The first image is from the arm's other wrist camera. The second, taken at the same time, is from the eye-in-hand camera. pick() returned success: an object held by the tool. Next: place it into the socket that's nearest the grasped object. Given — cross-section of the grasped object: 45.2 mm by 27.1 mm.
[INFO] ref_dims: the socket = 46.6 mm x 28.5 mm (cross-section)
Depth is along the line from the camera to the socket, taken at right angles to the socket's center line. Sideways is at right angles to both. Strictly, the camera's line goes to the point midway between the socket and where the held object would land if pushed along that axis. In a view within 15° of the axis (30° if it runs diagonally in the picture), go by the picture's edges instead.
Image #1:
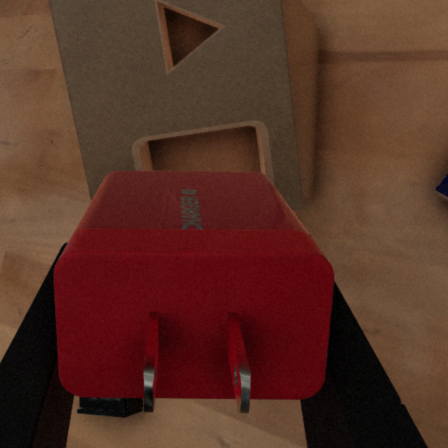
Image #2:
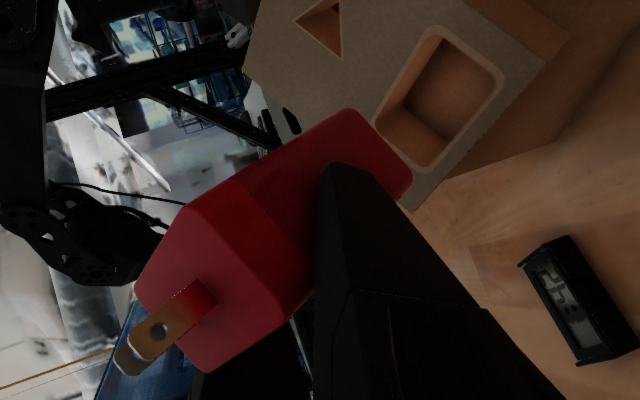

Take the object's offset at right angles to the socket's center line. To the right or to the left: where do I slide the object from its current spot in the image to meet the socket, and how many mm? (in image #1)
To the right, 3.6 mm

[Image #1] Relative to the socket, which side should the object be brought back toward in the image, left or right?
Right

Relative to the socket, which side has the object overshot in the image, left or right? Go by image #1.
Left

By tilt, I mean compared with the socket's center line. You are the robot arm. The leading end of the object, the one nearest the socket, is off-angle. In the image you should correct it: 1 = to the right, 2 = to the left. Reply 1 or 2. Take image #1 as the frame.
1

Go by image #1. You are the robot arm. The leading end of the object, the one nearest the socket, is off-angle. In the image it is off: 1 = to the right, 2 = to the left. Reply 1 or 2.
2

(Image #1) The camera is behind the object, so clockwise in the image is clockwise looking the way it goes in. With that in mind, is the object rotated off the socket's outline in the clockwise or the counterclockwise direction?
It's rotated off in the clockwise direction.

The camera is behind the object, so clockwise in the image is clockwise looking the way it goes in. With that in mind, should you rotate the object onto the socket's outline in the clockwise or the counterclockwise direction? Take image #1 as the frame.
Rotate it in the counterclockwise direction.

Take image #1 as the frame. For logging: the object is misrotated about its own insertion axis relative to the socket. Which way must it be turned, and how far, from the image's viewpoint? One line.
counterclockwise 10 degrees
